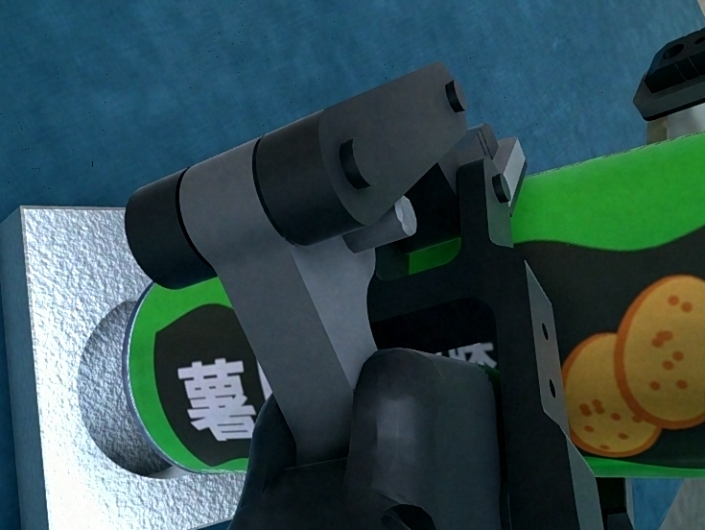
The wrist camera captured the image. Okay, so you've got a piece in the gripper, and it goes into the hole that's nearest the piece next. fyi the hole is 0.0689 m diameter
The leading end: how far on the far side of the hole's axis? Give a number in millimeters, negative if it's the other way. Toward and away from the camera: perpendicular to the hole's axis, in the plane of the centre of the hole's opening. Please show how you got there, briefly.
Leading end at (212, 364), hole at (171, 381)
Gap along the axis ≈ 44.6 mm
Pushed straight in, it lands at (153, 374)
Its miss has a component of 16.7 px closer to the camera
Scale that way ≈ 2.57 px/mm
Offset = 16.7 / 2.57 = 6.5 mm
Final answer: -6.5
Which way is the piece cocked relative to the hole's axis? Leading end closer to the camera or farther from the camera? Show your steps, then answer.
If it were straight, the piece would be seen about 28° from end-on
It's seen about 42° from end-on
Its rear end leans 42 - 28 = 14° farther from the camera, so its leading end points closer to the camera
Final answer: Closer
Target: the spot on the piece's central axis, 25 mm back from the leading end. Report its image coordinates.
(268, 357)
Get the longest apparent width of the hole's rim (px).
189
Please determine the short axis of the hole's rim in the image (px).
174
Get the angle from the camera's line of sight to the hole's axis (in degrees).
25
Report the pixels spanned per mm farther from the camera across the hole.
2.5
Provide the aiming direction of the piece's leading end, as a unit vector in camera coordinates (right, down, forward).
[-0.79, 0.17, 0.59]
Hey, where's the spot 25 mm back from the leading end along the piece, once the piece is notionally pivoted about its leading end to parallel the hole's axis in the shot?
(253, 356)
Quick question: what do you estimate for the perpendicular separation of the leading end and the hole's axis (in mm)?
7.5
